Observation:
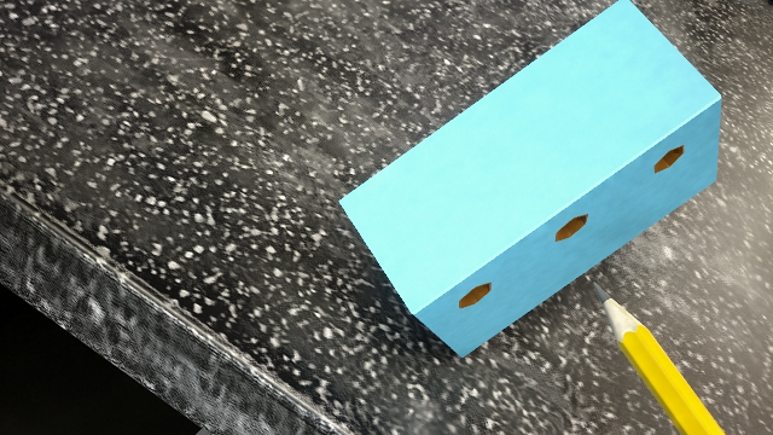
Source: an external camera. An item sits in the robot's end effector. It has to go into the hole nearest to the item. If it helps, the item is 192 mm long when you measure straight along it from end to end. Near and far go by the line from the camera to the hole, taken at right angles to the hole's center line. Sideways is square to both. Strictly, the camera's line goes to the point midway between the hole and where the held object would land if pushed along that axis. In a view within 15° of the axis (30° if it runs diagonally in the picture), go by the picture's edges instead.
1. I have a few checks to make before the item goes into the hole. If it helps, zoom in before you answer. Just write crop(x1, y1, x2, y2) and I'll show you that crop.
crop(480, 150, 710, 380)
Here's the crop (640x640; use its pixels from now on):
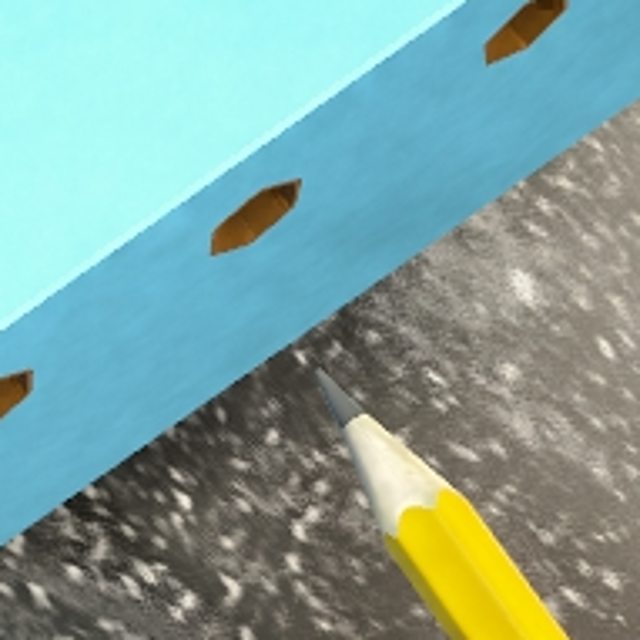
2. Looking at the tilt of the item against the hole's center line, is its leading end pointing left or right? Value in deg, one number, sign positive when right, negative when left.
2
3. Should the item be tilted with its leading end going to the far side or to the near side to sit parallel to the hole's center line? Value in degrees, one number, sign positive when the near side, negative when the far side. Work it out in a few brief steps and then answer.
If it were straight, the item would be seen about 74° from end-on
It's seen about 68° from end-on
Its back end leans 74 - 68 = 6° to the near side, so its leading end points to the far side
Answer: 6
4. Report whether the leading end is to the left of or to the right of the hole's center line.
Left
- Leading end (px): (316, 370)
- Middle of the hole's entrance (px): (255, 217)
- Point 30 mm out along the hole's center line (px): (483, 508)
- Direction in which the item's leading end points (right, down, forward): [-0.43, -0.73, 0.53]
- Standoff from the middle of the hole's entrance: 13.3 mm
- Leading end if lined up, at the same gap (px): (352, 341)
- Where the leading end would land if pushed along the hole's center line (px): (221, 246)
